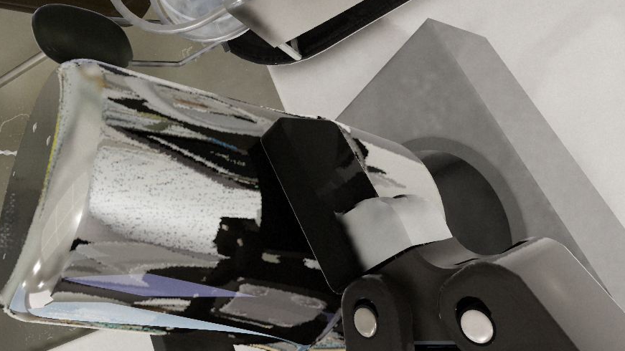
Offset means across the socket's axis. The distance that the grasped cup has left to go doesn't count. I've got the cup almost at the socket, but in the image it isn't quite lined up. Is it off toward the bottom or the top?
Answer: top
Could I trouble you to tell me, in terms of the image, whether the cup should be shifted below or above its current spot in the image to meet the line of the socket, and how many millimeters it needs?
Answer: Below, 0.7 mm
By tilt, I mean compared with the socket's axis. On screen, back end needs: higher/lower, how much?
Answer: Lower, 9°
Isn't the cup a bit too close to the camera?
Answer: Yes
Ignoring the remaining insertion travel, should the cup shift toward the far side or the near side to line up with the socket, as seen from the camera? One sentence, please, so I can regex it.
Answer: It should shift toward the far side.
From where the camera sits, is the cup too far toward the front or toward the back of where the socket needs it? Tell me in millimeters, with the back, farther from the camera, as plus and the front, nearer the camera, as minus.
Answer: -11.8 mm
